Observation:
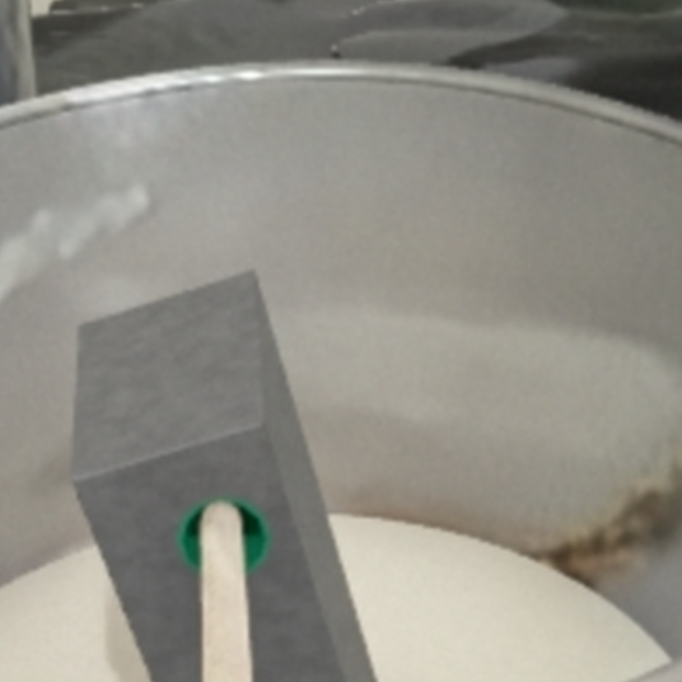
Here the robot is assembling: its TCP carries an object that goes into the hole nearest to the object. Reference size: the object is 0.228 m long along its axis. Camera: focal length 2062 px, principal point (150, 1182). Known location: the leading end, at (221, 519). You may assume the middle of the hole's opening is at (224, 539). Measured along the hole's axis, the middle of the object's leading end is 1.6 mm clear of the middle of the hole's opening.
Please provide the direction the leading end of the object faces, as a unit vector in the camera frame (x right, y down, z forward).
[0.02, -0.57, 0.82]

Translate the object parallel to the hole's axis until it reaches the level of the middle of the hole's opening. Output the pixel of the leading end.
(220, 512)

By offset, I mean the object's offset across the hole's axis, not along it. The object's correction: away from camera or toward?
Away from the camera.

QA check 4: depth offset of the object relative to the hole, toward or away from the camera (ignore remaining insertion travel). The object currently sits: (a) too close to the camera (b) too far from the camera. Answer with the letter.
a

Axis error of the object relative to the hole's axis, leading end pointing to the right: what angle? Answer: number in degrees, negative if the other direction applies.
0

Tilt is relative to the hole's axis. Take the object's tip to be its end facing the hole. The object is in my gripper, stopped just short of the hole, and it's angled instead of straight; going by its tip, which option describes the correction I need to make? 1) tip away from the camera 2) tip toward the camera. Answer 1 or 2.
2

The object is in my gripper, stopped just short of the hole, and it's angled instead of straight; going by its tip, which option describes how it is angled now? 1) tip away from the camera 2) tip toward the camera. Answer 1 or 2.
1
